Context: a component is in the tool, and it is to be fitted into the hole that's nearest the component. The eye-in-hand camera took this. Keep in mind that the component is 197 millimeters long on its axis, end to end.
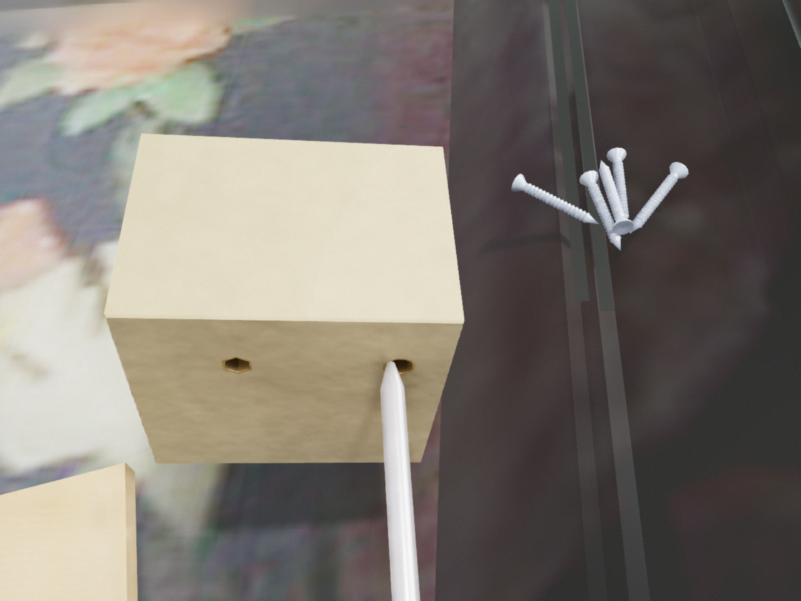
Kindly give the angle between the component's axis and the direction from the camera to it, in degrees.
62.8
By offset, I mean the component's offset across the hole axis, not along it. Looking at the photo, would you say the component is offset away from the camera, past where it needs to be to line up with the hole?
No
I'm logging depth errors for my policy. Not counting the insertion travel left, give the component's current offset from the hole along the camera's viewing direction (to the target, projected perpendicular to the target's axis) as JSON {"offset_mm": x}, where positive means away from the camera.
{"offset_mm": -3}
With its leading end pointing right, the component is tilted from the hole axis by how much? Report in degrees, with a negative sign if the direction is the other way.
-0.4
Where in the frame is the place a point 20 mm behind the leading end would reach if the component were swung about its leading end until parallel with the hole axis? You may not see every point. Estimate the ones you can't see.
x=395, y=448
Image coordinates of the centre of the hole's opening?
x=399, y=366
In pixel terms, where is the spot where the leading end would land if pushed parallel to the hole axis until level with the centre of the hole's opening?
x=390, y=359
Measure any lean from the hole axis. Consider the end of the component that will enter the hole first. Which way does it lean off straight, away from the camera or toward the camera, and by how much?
Toward the camera, 4.0°
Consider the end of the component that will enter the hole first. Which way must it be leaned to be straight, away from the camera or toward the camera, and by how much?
Away from the camera, 4.0°
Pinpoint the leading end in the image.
x=390, y=363
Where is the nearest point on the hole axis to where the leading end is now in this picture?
x=399, y=370
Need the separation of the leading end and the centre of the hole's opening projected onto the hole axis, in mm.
1
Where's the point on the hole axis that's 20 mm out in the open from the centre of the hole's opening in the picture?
x=404, y=450
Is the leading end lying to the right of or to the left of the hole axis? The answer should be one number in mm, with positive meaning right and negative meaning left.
-2
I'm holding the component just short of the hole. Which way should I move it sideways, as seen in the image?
Right.
